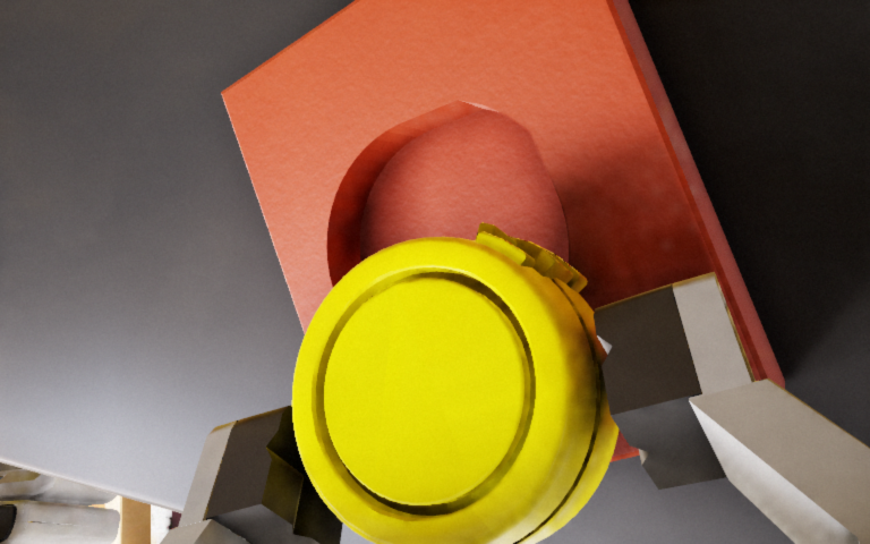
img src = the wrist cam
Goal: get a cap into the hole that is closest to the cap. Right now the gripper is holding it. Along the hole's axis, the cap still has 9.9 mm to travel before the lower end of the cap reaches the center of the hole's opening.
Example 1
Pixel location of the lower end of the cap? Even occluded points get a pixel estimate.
x=476, y=389

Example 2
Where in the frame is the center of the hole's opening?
x=439, y=244

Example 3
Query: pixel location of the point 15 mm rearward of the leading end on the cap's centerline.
x=431, y=381

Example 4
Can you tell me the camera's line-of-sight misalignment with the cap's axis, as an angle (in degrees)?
23°

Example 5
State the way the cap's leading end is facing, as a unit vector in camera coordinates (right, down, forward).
[0.44, 0.22, 0.87]

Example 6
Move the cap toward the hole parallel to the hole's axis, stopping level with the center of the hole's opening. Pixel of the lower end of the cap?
x=500, y=375

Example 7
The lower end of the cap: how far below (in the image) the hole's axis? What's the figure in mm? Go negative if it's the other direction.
23.6

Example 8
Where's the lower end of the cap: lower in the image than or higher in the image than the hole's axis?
Lower

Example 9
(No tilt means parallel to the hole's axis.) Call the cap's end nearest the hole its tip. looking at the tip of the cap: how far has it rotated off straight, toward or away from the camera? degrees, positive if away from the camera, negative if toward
+5°

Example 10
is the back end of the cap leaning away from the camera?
no

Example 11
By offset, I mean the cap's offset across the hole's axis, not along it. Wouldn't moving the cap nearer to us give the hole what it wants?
No

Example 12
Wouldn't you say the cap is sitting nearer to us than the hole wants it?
Yes

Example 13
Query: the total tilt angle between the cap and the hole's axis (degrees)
17°
